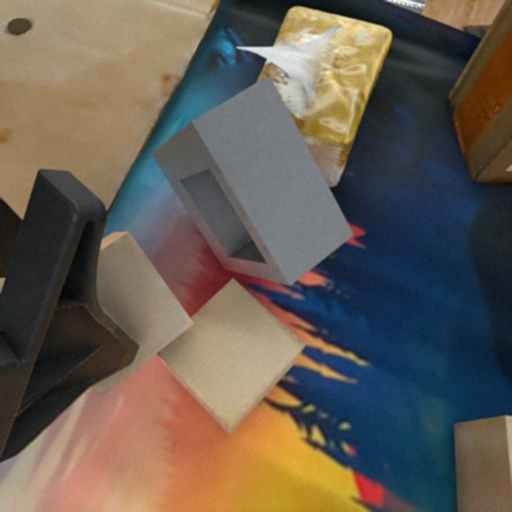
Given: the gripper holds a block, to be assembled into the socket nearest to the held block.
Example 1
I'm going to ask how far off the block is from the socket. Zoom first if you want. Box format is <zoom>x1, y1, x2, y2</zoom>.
<zoom>70, 100, 330, 360</zoom>
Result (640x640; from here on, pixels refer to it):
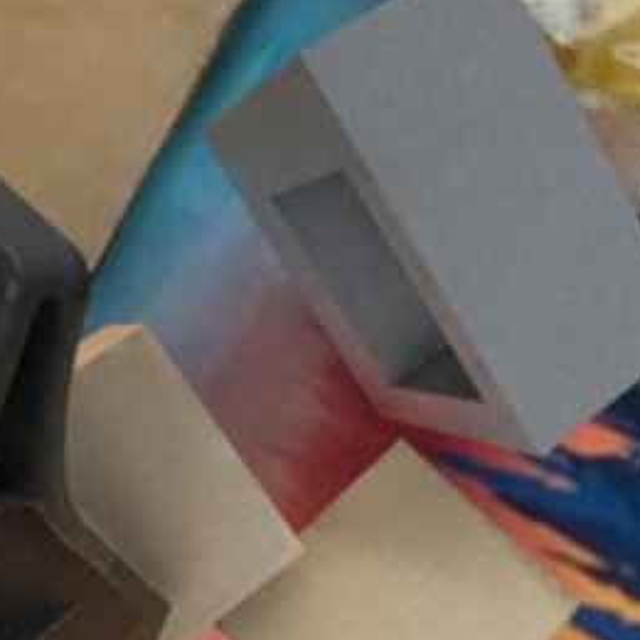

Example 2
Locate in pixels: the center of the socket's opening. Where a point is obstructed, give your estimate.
(369, 292)

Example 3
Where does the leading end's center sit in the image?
(199, 429)

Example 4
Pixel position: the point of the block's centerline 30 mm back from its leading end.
(87, 509)

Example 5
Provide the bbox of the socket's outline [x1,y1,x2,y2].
[269, 168, 486, 403]

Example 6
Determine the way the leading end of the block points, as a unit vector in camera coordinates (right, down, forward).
[0.75, -0.58, 0.32]

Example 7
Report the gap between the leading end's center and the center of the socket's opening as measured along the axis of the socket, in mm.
50.7 mm

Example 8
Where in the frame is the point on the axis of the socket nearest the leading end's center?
(192, 415)

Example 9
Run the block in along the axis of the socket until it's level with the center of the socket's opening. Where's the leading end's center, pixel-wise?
(373, 308)

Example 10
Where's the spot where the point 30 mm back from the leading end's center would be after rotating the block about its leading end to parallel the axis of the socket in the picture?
(86, 508)

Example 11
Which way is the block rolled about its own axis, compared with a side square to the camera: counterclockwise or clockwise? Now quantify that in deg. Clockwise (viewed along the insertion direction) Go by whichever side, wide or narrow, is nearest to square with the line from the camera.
clockwise, 11°

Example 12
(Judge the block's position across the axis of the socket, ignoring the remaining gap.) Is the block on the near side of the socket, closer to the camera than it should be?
No

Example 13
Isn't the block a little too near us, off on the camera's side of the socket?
No

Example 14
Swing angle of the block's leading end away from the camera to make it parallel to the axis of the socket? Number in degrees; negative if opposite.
-1

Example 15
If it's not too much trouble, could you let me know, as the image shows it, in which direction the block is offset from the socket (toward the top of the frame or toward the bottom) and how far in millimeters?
Toward the bottom of the frame, 3.5 mm

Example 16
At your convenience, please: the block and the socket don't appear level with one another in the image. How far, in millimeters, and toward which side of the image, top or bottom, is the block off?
Toward the bottom, 3.5 mm
